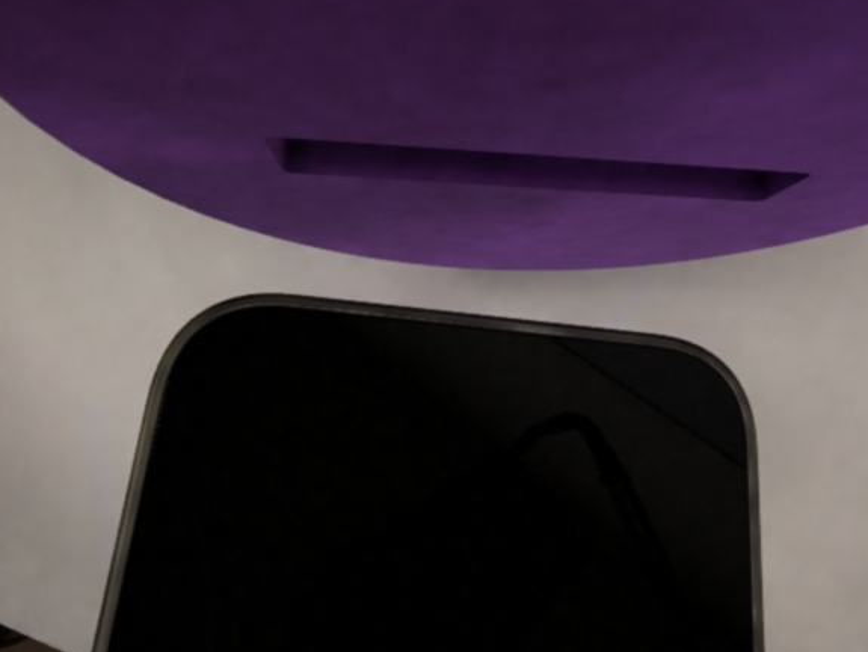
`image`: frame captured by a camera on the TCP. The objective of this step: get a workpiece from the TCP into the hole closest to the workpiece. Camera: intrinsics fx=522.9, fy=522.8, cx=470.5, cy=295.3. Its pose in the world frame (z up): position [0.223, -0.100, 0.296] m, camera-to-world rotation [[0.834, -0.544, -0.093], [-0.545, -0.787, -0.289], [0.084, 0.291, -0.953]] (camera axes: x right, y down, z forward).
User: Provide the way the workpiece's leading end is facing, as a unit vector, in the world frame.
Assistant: [0.58, 0.65, -0.49]
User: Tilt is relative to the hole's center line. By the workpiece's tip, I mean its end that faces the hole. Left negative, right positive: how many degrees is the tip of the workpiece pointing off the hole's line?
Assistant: 3°
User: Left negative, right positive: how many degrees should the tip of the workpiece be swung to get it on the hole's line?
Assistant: -3°
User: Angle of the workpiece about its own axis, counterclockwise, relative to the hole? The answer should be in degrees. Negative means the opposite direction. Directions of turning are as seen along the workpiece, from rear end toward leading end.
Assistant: -2
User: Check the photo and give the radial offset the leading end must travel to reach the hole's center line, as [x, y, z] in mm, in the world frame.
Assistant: [6.9, -6.3, -1.8]
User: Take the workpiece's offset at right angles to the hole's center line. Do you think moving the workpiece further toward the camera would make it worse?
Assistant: Yes
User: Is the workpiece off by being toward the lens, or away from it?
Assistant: Toward the lens, 4 mm.
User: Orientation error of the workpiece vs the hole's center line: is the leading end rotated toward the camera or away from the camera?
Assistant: away
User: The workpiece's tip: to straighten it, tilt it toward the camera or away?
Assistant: Toward, by 3°.
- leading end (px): x=476, y=319
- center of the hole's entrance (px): x=542, y=173
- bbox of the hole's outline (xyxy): [261, 136, 814, 201]
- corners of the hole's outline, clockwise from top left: x=261, y=136, x=814, y=173, x=760, y=201, x=284, y=172
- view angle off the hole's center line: 67 deg
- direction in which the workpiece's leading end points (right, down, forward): [0.09, -0.97, 0.22]
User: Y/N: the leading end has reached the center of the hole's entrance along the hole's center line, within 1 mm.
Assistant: no
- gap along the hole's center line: 22 mm
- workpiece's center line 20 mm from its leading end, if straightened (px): x=473, y=477
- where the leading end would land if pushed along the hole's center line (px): x=480, y=163
